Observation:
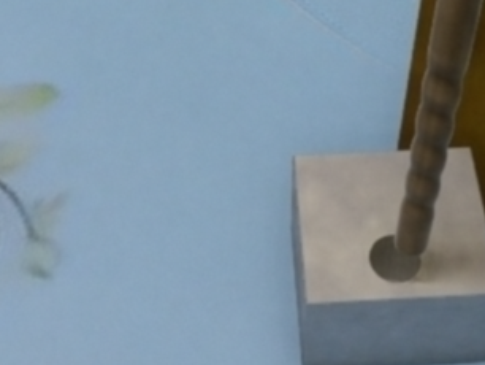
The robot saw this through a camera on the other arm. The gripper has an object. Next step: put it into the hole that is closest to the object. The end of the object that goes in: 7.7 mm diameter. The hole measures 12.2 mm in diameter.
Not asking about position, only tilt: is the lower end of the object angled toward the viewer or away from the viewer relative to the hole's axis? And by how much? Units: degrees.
0°

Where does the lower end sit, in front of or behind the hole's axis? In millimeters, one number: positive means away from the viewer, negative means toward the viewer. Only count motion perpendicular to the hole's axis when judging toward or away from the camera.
-2

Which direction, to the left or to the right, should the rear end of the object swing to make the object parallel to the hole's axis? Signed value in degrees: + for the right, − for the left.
-1
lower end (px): (410, 243)
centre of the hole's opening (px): (395, 258)
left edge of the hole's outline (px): (369, 253)
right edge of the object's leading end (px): (427, 247)
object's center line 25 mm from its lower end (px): (422, 182)
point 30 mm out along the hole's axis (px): (405, 187)
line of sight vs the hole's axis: 30°
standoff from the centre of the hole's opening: 12 mm
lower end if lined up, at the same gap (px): (399, 231)
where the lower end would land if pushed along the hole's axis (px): (406, 270)
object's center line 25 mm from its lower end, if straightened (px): (420, 181)
